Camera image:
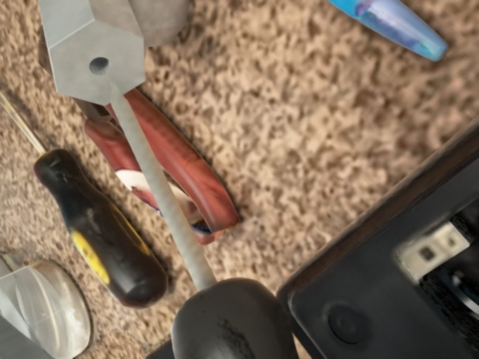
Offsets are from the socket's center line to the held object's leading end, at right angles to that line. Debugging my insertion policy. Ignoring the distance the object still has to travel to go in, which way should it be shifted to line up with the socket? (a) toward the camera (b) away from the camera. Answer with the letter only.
a
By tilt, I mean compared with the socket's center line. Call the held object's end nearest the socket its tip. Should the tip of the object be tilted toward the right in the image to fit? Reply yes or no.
yes
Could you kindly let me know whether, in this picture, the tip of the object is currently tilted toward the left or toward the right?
The tip is tilted toward the left.
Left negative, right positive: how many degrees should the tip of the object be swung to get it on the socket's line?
5.5°
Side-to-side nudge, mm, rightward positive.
-1.3 mm
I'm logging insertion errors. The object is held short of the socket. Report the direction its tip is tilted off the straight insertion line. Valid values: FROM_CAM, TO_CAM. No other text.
TO_CAM
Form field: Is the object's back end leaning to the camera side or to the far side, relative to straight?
The back end leans 3.7° to the far side.
